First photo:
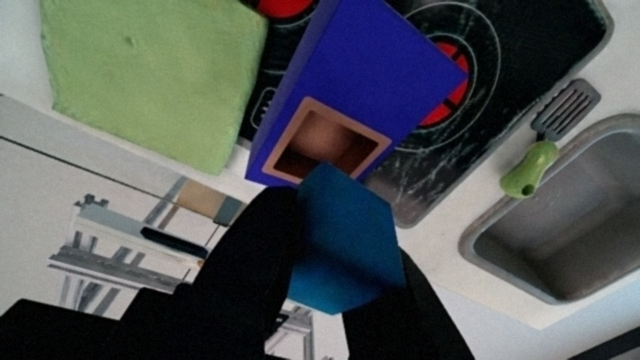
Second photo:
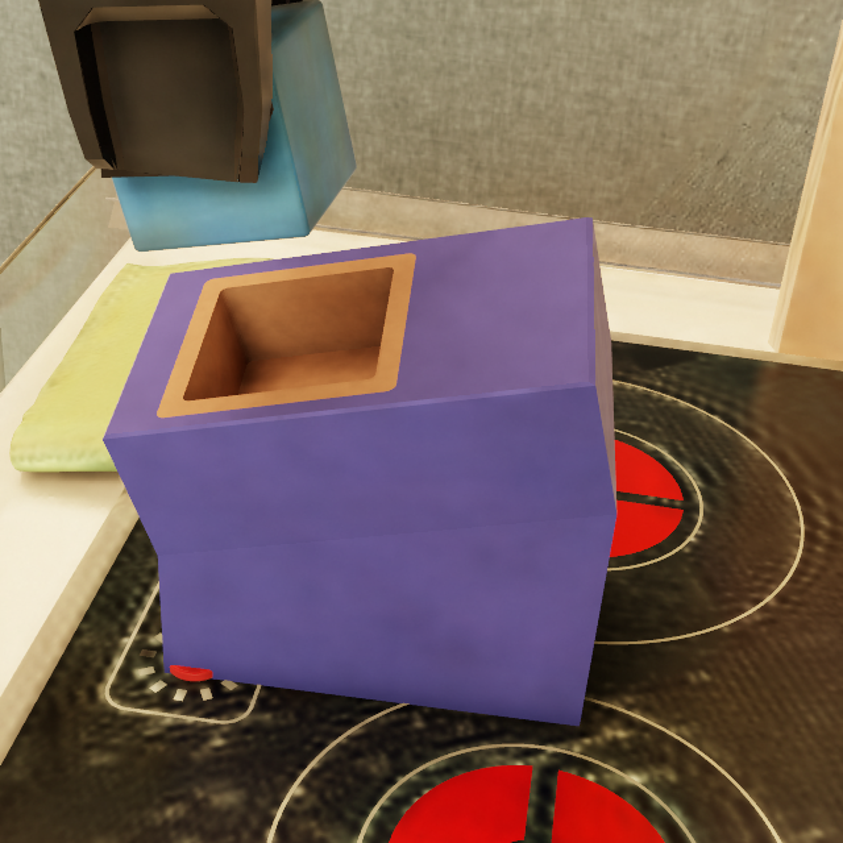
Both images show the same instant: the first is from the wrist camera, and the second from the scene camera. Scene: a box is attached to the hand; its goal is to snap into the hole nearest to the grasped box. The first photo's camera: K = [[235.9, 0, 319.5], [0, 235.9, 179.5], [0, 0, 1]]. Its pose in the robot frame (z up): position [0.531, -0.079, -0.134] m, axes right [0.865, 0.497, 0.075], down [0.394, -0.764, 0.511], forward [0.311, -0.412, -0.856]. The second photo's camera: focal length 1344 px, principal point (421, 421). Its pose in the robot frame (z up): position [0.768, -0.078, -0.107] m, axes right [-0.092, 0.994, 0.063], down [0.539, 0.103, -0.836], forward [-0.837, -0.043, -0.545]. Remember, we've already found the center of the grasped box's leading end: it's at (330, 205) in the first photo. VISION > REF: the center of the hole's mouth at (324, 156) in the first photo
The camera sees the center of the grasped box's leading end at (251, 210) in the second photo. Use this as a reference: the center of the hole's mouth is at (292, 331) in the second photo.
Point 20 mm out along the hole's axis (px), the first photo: (328, 192)
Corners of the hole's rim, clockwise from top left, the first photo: (309, 108), (380, 144), (334, 190), (272, 168)
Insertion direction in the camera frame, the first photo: [-0.06, -0.74, 0.67]
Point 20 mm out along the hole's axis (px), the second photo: (261, 237)
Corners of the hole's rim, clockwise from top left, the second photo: (220, 288), (395, 266), (374, 379), (181, 401)
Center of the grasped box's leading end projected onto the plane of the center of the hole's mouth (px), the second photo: (292, 332)
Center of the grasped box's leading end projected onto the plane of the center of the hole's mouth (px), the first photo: (325, 157)

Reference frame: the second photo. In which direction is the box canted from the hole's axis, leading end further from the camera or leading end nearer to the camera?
Nearer

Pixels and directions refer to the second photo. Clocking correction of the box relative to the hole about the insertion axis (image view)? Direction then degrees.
CCW 6 deg

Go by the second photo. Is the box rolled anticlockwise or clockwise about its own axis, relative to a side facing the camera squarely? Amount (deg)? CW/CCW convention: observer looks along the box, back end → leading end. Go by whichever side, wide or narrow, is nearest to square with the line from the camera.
Clockwise, 25°

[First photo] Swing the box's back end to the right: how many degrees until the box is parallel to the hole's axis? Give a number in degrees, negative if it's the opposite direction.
8

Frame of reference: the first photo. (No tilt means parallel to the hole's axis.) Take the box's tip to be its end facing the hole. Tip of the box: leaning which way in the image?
Right
